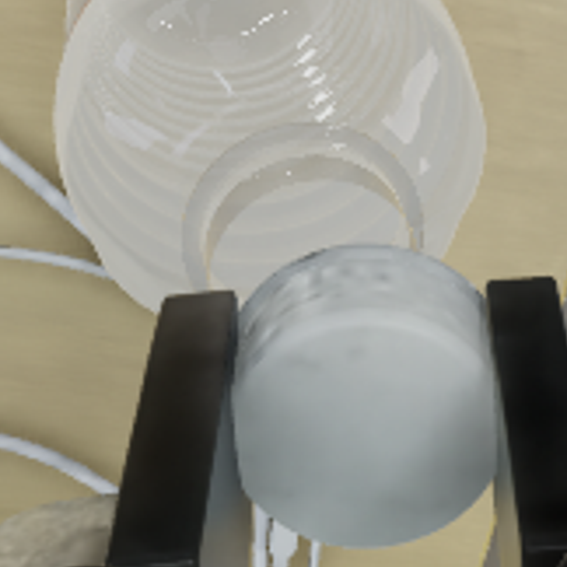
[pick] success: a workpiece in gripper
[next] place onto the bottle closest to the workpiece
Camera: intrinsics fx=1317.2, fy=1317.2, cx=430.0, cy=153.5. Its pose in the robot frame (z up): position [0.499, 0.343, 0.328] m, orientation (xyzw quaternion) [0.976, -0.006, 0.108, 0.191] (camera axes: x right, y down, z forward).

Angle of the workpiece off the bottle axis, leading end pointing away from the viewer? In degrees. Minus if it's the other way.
2
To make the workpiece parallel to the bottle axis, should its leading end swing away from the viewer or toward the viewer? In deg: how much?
toward, 2°
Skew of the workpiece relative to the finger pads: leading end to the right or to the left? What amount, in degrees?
left, 1°
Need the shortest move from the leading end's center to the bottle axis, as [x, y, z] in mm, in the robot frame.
[-1.9, -1.8, 0.0]
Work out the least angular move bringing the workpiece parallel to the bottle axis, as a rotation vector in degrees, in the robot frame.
[0, 9, 0]
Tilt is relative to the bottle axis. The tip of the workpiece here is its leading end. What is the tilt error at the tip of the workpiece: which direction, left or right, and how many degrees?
Right, 9°
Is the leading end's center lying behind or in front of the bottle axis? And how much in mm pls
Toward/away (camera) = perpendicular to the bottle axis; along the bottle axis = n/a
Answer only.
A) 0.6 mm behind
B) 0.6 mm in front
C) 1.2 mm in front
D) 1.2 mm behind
C
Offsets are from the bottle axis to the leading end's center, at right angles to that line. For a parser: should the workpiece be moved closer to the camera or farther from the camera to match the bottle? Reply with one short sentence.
It should be moved farther from the camera.
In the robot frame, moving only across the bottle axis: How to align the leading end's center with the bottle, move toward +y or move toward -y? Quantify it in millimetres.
-y, 1.8 mm
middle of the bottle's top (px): (307, 250)
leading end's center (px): (366, 369)
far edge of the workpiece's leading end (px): (399, 483)
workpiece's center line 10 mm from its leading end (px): (366, 425)
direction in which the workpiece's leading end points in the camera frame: [-0.05, -0.38, 0.92]
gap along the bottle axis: 31.7 mm
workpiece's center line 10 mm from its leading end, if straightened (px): (383, 424)
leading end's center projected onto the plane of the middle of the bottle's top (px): (322, 236)
